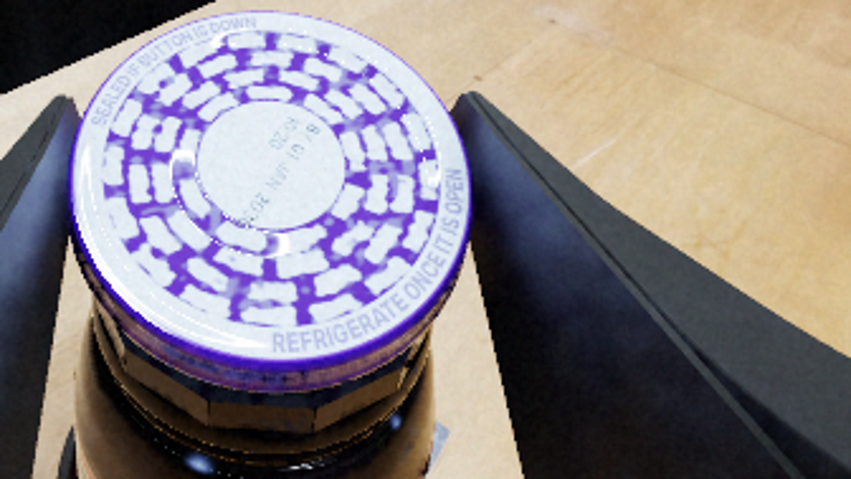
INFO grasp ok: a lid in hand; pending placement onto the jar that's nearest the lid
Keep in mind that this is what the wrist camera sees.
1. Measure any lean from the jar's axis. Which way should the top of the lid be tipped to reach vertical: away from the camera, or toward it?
away
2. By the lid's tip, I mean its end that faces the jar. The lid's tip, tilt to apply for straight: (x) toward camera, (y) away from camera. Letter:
x
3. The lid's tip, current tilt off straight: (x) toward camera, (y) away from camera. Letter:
y
